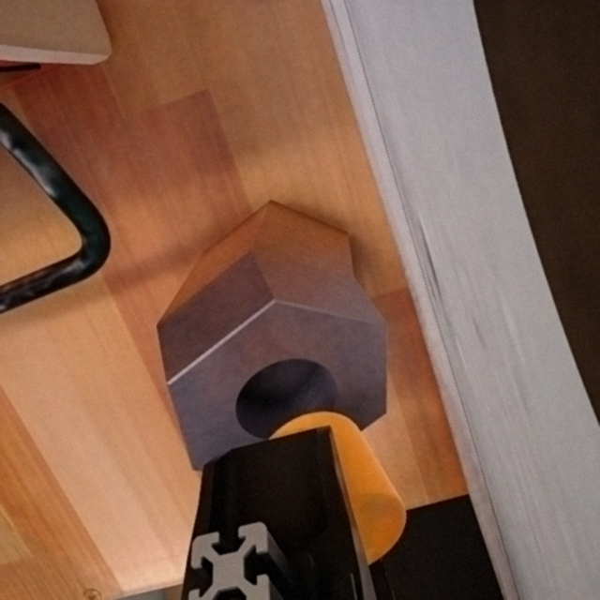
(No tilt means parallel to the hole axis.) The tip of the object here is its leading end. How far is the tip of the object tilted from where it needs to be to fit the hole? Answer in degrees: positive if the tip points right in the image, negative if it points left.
-3°
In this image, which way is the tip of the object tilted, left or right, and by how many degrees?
Left, 3 degrees
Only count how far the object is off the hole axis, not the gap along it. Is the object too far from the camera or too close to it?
Too far from the camera, by 2.8 mm.
